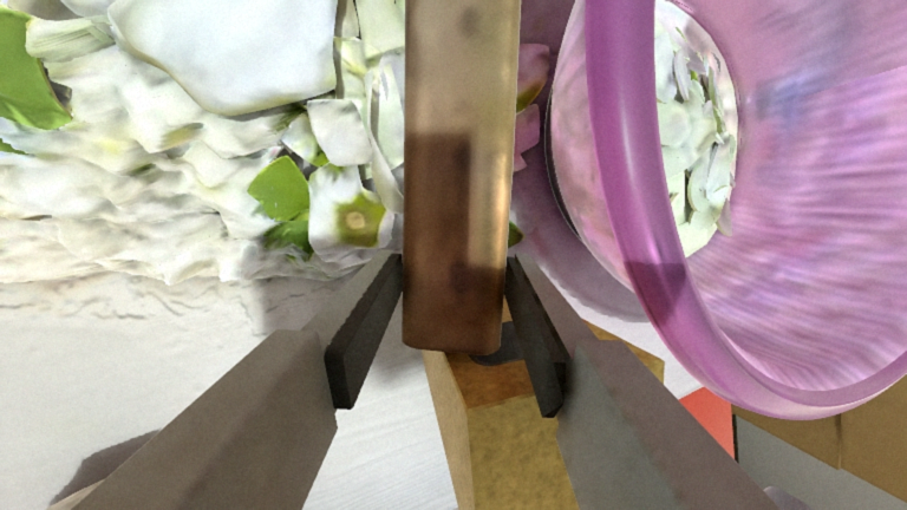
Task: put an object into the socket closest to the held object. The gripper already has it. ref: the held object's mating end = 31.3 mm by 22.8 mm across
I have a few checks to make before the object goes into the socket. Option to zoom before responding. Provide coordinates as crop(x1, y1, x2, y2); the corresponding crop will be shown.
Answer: crop(280, 0, 730, 450)
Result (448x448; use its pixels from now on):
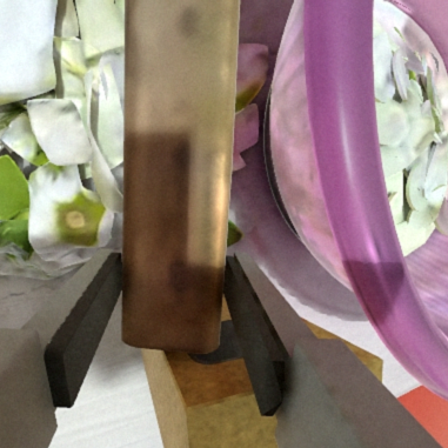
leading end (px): (171, 335)
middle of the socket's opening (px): (233, 336)
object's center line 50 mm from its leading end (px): (176, 184)
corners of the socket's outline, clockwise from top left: (178, 330), (256, 315), (298, 343), (200, 365)
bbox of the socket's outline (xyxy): [178, 315, 298, 365]
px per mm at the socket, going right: 3.0
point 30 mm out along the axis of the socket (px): (228, 248)
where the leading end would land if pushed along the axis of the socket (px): (172, 340)
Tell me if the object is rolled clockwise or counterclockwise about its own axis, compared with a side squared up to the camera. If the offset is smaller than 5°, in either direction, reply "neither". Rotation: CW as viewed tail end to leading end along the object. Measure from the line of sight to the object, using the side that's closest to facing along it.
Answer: clockwise
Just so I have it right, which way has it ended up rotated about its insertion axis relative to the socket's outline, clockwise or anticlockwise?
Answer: Clockwise
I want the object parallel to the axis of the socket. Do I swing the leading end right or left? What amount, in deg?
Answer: right, 7°
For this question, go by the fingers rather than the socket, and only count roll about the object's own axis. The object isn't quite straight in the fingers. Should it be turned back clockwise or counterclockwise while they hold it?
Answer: It should be turned back counterclockwise, 7 degrees.
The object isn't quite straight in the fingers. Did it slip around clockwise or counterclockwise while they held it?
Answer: It slipped around clockwise, 7 degrees.
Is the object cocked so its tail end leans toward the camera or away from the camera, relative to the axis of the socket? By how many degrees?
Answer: 0°
